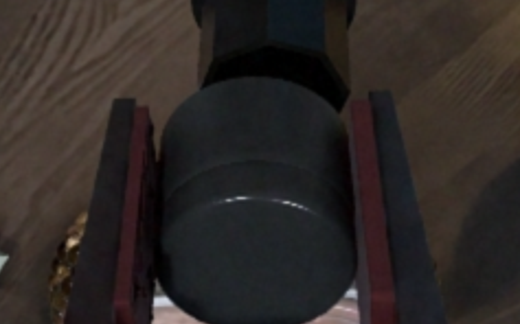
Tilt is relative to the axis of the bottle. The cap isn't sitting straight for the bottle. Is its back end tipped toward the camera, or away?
Toward
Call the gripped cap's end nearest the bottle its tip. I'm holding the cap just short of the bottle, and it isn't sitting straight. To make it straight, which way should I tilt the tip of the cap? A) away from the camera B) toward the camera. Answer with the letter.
B
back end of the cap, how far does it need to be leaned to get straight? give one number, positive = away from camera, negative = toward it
+6.5°
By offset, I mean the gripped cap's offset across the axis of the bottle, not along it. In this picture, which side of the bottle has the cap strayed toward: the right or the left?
It has strayed toward the left.
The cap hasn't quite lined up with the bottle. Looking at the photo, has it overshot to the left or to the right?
It has overshot to the left.
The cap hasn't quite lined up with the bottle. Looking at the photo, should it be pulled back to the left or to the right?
It should be pulled back to the right.
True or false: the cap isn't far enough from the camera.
False
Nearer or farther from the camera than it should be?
farther
